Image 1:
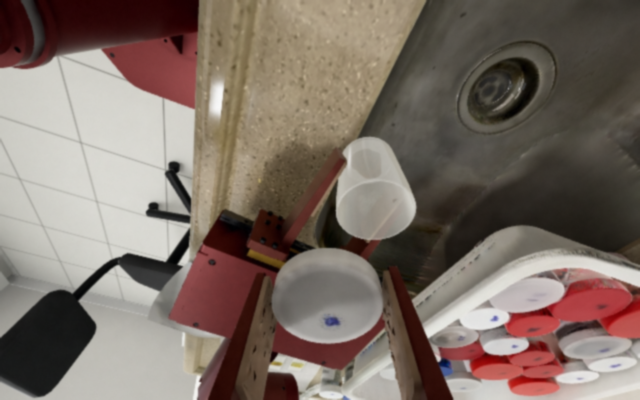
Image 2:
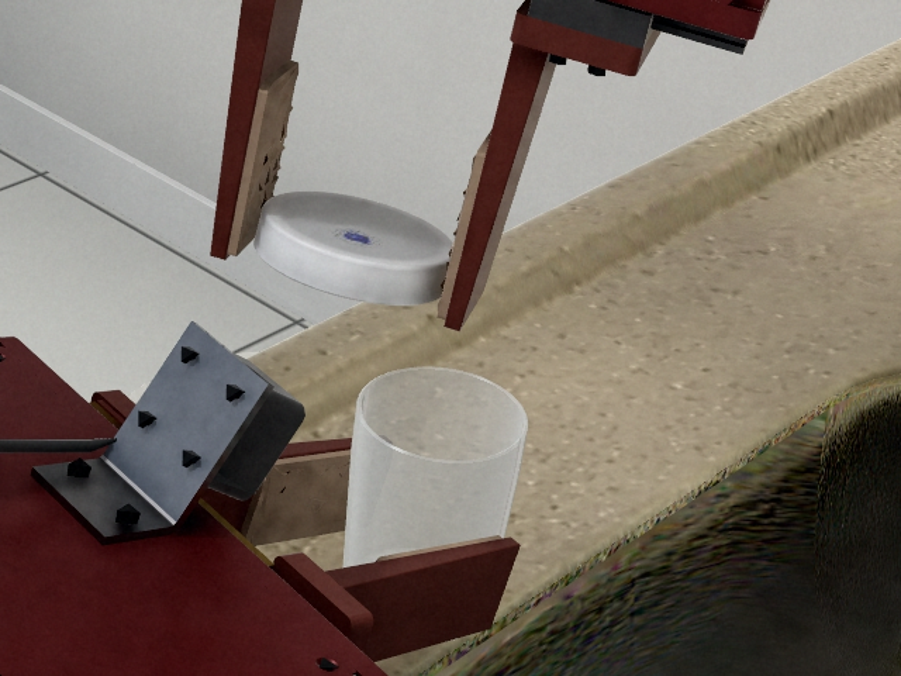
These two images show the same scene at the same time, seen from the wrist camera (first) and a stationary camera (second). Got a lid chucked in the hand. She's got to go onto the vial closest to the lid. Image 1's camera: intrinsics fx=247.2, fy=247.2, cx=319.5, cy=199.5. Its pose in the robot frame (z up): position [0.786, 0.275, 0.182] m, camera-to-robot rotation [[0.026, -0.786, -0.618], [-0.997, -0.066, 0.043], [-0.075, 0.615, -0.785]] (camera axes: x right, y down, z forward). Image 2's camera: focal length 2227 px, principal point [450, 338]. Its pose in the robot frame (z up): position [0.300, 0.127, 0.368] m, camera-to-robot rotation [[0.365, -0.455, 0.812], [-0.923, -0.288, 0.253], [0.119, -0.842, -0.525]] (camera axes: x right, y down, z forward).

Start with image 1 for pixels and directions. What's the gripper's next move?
Swing the lid's back end 4.5° to the left and 12.1° away from the viewer, pivoting on its leading end. Move the lid 23.1 mm to the right and 8.6 mm toward the viewer. Then guide it straight on.
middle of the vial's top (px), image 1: [375, 213]
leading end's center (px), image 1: [327, 290]
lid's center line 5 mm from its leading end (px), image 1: [327, 299]
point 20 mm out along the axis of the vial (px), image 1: [379, 242]
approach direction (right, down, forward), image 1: [0.07, -0.61, 0.79]
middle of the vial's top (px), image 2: [442, 411]
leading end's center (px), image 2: [351, 265]
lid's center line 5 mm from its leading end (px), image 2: [356, 244]
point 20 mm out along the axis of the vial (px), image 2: [453, 338]
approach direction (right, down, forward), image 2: [-0.12, 0.84, 0.53]
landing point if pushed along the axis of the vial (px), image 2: [335, 408]
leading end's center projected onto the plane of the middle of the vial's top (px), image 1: [330, 226]

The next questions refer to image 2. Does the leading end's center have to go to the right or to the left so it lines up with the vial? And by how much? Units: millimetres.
right, 24.3 mm
